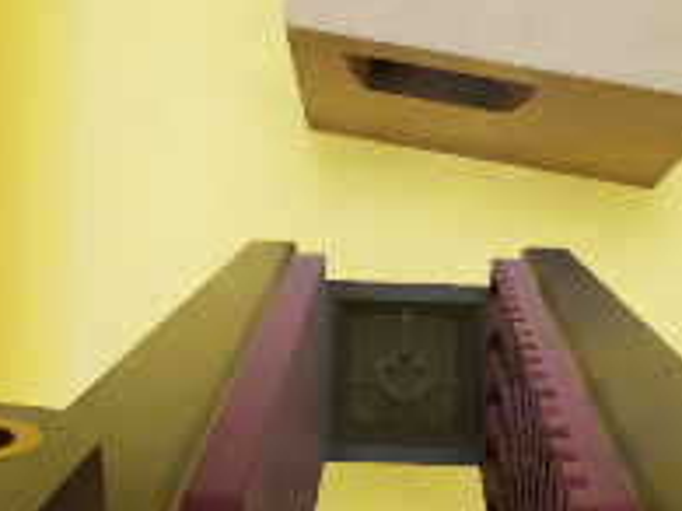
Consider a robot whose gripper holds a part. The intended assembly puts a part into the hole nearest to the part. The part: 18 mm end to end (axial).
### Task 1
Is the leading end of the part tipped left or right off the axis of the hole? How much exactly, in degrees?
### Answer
7.7° left

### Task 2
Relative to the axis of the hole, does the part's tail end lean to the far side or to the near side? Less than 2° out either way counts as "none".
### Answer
near side

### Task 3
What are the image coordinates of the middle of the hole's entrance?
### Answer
x=438, y=86

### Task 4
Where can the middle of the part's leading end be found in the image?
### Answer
x=407, y=290

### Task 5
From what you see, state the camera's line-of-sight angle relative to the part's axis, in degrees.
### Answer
77.9

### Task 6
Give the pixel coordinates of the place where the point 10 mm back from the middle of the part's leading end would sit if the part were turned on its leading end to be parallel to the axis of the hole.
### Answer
x=390, y=387

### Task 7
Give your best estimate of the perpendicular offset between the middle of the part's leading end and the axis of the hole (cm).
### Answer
0.07
